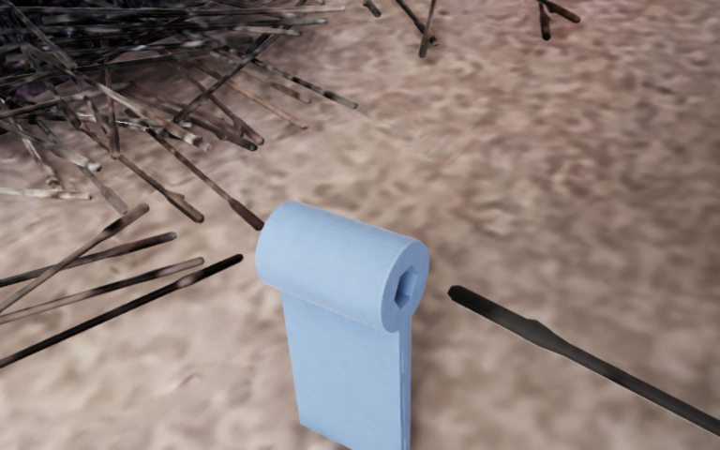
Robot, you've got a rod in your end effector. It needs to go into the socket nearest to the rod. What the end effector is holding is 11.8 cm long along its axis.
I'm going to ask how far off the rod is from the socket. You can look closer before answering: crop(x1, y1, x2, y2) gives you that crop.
crop(330, 140, 600, 410)
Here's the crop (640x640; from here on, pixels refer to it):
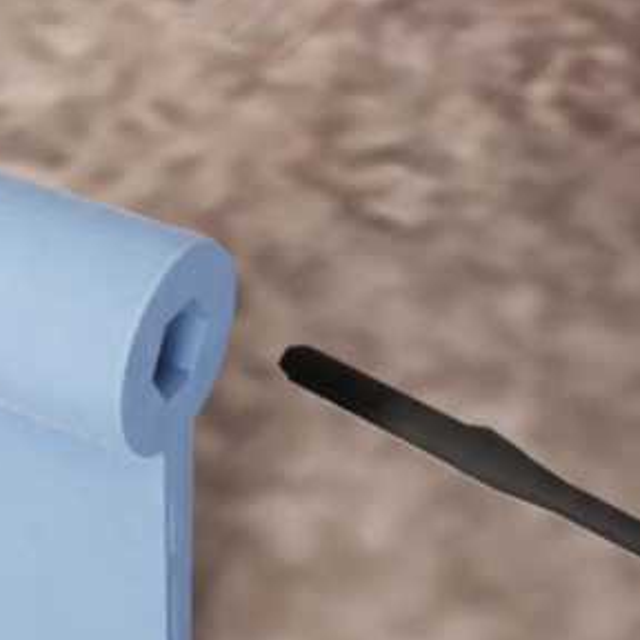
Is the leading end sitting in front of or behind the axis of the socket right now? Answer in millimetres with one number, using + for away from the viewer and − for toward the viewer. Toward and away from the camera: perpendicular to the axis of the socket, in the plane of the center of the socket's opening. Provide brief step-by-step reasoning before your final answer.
Leading end at (284, 356), socket at (180, 349)
Gap along the axis ≈ 10.3 mm
Pushed straight in, it lands at (178, 319)
Its miss has a component of 11.7 px toward the viewer
Scale that way ≈ 4.6 px/mm
Offset = 11.7 / 4.6 = 2.5 mm
Final answer: -2.5
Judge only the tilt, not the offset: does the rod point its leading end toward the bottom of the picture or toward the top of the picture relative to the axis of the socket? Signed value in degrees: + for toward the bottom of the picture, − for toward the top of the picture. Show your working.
Leading end at (284, 356)
20 mm back along its center line: (501, 468)
If it were straight, that would be at (509, 434)
The difference has a component of 34.6 px toward the bottom of the picture
At about 12.5 px/mm, that's 34.6 / 12.5 = 2.8 mm
Its rear end leans asin(2.8 / 20) = 8° that way, so its leading end points toward the top of the picture
Final answer: -8
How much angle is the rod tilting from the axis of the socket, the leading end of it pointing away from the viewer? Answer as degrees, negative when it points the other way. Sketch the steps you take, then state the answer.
If it were straight, the rod would be seen about 70° from end-on
It's seen about 79° from end-on
Its rear end leans 79 - 70 = 9° away from the viewer, so its leading end points toward the viewer
Final answer: -9
